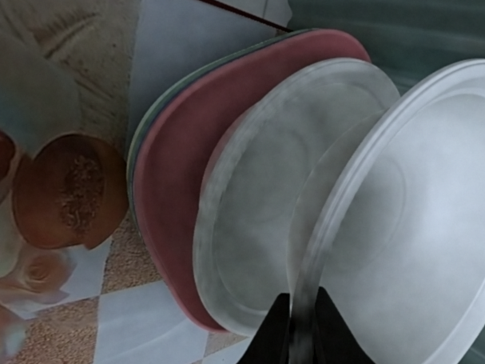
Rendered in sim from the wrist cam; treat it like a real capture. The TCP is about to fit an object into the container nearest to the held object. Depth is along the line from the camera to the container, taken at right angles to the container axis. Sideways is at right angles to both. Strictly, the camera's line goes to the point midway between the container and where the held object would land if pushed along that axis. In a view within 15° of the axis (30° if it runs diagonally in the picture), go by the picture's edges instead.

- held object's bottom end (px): x=362, y=212
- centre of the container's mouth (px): x=328, y=208
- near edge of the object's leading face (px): x=306, y=181
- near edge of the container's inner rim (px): x=236, y=161
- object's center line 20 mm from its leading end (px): x=398, y=231
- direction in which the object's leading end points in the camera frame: [-0.62, -0.29, 0.73]
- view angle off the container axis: 56.9 degrees
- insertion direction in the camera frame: [-0.70, -0.34, 0.62]
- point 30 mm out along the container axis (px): x=380, y=237
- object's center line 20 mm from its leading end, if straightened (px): x=401, y=233
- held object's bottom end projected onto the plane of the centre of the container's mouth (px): x=333, y=197

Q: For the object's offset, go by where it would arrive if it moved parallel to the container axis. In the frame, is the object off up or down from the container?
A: up

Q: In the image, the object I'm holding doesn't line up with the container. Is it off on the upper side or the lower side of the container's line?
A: upper

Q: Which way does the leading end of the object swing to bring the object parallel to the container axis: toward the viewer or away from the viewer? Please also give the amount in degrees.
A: 8.5 degrees toward
